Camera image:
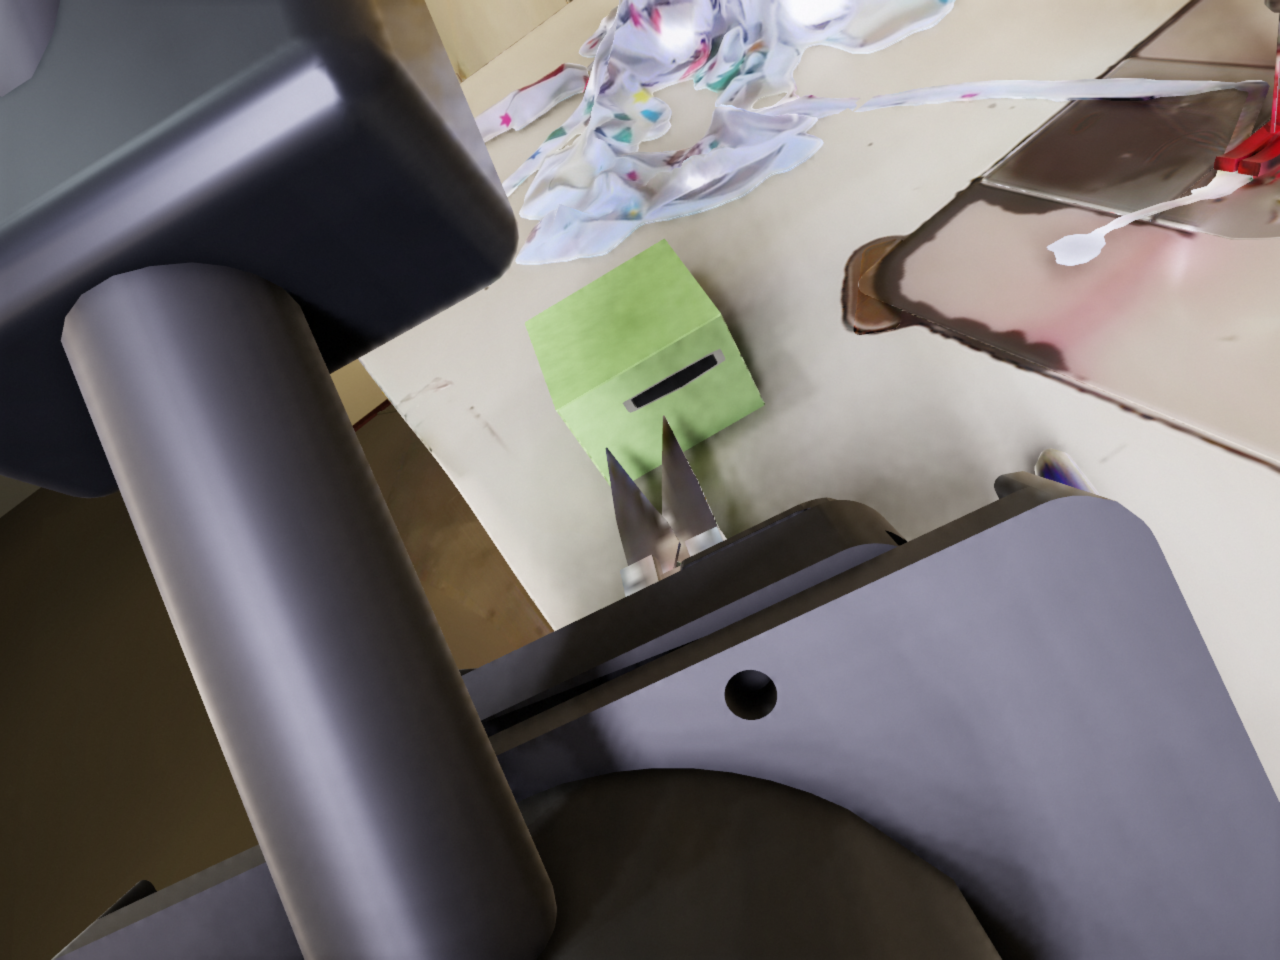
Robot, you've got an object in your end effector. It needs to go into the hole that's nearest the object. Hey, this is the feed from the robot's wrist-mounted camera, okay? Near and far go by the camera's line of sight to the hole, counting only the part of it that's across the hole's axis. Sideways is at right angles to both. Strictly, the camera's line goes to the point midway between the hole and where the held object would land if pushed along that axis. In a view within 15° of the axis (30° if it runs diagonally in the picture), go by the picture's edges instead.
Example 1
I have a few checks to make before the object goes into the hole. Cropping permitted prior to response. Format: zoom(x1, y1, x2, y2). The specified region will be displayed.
zoom(440, 230, 790, 580)
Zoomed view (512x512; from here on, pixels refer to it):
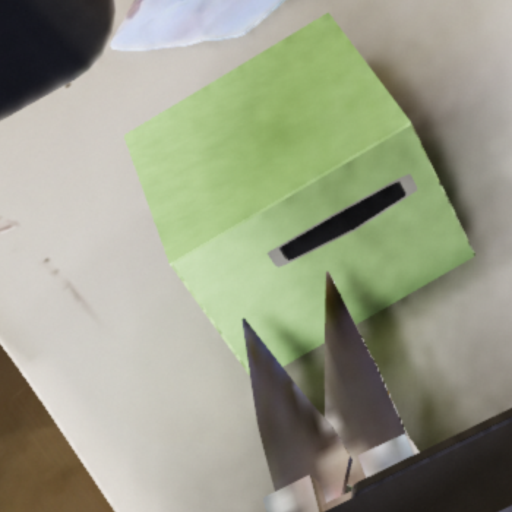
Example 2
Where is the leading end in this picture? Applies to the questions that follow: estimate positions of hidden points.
(285, 295)
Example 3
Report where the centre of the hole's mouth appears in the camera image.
(343, 222)
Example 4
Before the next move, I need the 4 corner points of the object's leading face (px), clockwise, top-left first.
(240, 315), (328, 270), (331, 275), (243, 319)
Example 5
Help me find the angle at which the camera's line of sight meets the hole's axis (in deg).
36°
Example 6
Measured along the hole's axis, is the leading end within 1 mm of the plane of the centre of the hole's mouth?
No
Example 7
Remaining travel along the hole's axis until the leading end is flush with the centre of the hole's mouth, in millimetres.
8.9 mm
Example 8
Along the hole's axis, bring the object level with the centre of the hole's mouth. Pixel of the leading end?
(272, 267)
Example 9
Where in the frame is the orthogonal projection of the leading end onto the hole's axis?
(359, 249)
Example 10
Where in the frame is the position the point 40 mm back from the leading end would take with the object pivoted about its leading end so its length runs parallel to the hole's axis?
(356, 445)
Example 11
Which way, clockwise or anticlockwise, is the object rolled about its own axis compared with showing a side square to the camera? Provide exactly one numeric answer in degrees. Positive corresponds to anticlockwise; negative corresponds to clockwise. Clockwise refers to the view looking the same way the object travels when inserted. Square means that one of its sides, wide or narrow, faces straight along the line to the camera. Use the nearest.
+12
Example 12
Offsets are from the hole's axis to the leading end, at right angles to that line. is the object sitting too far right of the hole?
no
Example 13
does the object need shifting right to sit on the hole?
yes
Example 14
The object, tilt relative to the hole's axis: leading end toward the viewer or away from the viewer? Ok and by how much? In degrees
Toward, 7°
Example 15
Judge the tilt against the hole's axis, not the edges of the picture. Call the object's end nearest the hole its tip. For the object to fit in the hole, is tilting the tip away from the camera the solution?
Yes
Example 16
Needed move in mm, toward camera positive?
1.3 mm
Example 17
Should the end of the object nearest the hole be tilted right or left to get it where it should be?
left
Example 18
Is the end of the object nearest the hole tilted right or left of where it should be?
right
